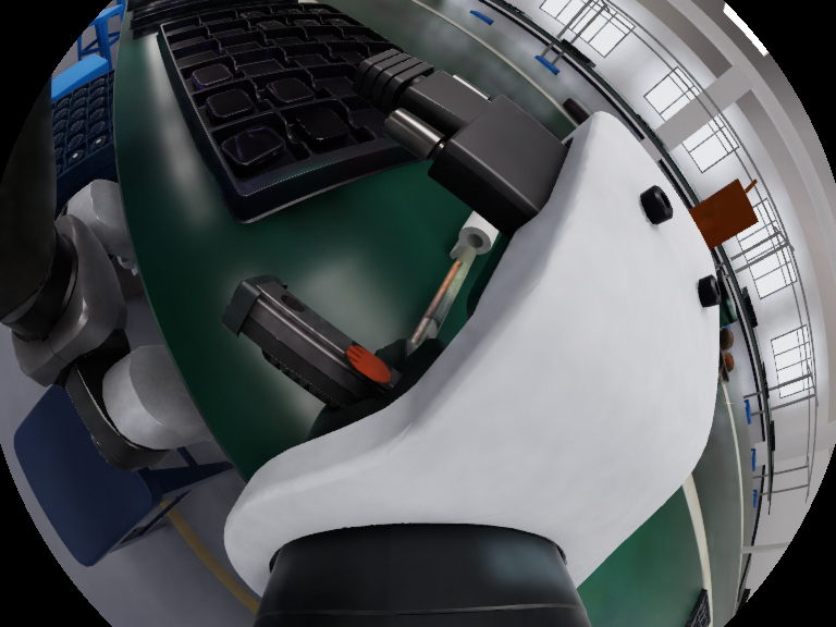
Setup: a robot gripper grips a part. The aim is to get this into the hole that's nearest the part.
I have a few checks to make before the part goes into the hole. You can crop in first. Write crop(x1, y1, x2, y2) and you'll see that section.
crop(410, 200, 520, 310)
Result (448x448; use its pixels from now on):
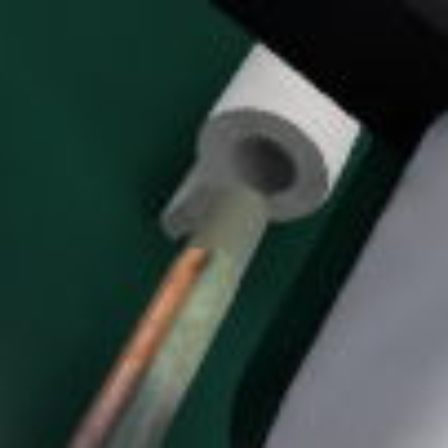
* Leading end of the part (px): (242, 205)
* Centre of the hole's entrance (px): (262, 165)
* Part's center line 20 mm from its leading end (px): (200, 283)
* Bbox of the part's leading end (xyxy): [214, 181, 271, 229]
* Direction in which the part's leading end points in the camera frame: [0.43, -0.72, 0.54]
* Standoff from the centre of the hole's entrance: 18 mm
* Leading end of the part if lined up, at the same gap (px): (225, 230)
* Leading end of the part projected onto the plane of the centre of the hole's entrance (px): (279, 140)
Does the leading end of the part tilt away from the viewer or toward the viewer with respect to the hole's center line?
Away
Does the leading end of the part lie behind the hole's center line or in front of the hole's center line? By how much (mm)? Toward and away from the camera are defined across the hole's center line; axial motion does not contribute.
In front, 7 mm
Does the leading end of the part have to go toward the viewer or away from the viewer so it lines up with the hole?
Away
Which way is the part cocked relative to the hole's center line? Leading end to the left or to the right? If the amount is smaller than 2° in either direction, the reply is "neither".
neither
